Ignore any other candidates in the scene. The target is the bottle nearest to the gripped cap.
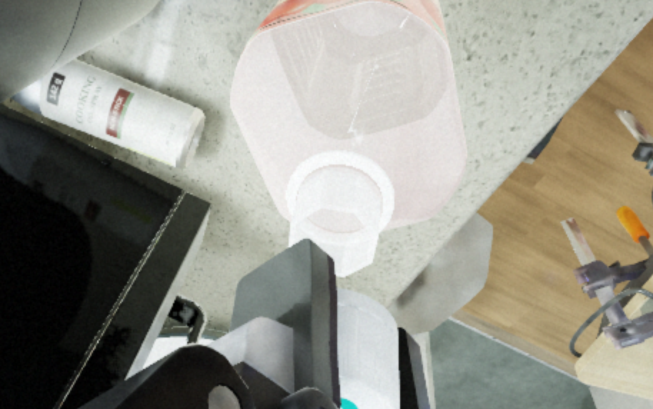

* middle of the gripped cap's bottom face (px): [328, 332]
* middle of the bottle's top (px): [332, 242]
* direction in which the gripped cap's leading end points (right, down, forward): [0.10, -0.70, 0.71]
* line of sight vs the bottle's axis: 38°
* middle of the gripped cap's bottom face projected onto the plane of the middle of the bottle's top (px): [338, 253]
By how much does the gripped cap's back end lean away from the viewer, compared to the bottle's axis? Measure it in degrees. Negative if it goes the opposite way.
5
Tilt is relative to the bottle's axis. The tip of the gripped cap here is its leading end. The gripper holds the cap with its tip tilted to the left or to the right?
The tip is tilted to the left.
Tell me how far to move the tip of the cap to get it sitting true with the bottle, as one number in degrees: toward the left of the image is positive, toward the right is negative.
-2°
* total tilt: 6°
